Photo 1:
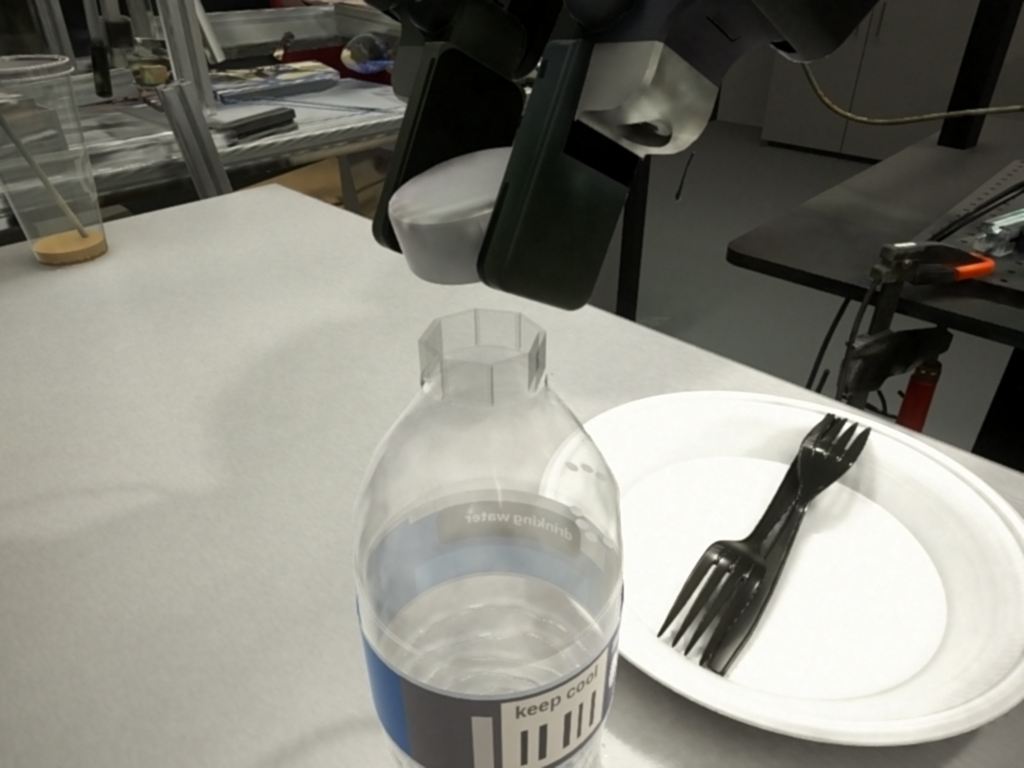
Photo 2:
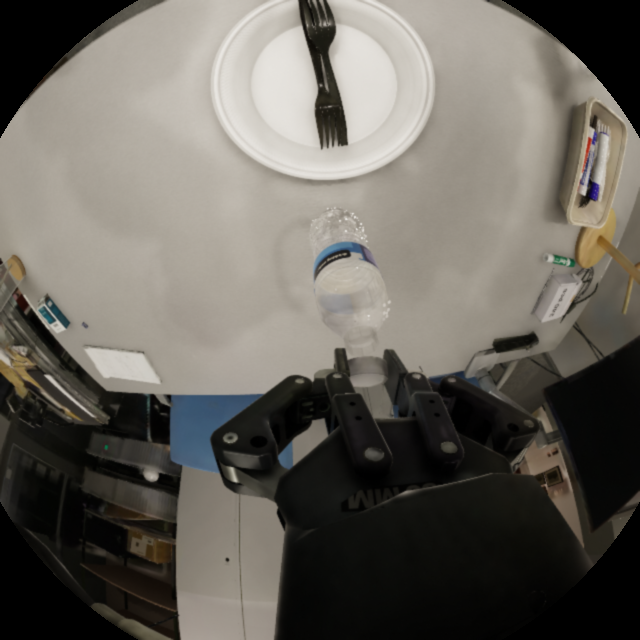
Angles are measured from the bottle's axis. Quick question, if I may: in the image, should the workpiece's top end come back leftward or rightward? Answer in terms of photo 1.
It should come back 14° rightward.
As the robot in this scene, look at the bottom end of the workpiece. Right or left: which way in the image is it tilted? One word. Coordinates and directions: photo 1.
right
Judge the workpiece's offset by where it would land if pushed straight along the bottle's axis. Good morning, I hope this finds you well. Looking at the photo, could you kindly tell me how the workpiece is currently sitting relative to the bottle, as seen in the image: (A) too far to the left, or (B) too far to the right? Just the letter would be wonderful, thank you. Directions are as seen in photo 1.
B
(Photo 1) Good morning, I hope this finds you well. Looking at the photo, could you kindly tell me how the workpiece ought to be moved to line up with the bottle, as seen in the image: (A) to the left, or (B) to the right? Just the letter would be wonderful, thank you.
A
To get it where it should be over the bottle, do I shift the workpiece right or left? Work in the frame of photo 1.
left
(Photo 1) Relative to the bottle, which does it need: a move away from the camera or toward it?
toward
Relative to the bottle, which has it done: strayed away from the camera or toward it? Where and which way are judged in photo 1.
away
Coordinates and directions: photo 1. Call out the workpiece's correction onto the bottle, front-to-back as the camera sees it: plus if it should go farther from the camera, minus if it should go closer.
-3.2 mm
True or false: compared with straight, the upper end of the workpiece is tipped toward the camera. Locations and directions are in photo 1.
True
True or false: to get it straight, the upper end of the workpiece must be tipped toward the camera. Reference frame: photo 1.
False
